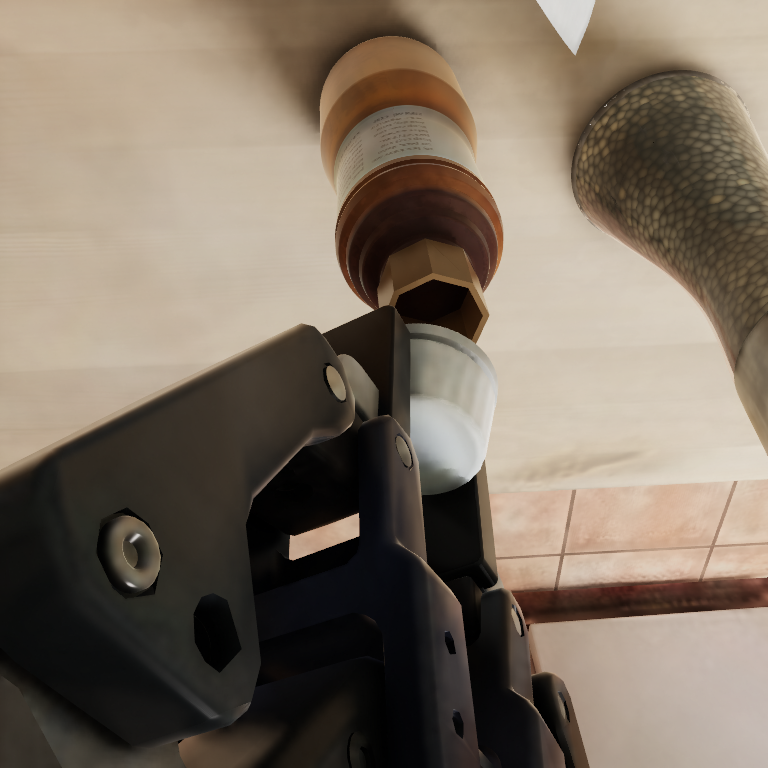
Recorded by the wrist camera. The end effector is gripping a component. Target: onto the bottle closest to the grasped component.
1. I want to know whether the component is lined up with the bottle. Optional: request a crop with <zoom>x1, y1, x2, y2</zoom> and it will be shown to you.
<zoom>270, 200, 510, 440</zoom>
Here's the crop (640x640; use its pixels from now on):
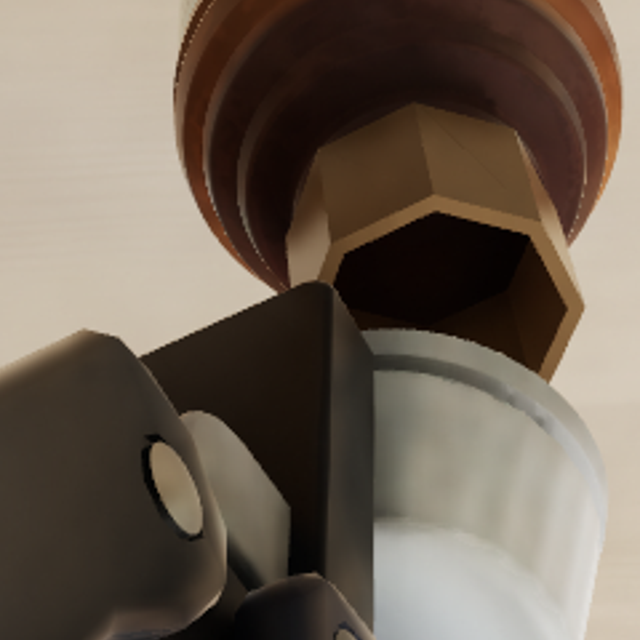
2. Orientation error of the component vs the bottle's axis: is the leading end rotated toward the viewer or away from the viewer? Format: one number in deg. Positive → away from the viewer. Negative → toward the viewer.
-1
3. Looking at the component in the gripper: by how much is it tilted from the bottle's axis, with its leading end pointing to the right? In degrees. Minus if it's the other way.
+14
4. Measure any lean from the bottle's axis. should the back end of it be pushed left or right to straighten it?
right
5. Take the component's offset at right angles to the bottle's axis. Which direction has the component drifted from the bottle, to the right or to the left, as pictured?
It has drifted to the left.
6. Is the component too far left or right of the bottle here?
left
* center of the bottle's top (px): [440, 321]
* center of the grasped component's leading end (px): [410, 484]
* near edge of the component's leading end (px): [379, 325]
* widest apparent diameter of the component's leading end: 393 px
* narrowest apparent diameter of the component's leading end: 292 px
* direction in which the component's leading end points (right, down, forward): [0.17, -0.65, 0.74]
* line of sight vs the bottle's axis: 34 degrees
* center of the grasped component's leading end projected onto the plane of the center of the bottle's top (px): [384, 325]
